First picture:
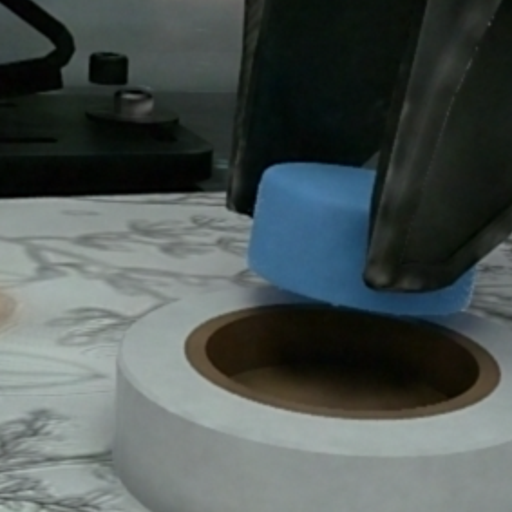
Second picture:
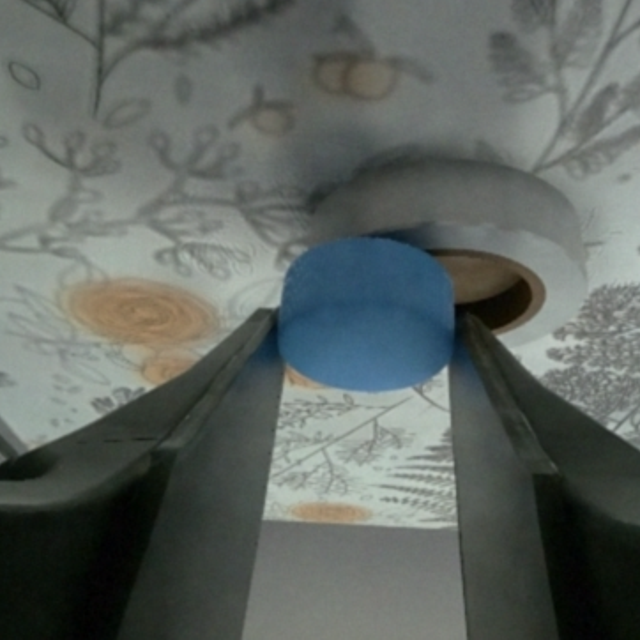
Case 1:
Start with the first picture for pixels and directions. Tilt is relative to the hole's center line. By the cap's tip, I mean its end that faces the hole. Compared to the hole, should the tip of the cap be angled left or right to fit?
Right.
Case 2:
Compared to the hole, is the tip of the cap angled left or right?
Left.
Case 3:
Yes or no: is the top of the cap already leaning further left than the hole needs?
no
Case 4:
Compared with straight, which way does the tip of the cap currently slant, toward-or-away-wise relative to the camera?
Toward the camera
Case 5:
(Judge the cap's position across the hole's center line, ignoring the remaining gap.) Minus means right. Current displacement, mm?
-1 mm
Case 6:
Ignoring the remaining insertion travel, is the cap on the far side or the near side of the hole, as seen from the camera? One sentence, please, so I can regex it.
It is on the far side.
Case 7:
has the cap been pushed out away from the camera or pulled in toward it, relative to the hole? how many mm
pushed out away from the camera, 19 mm
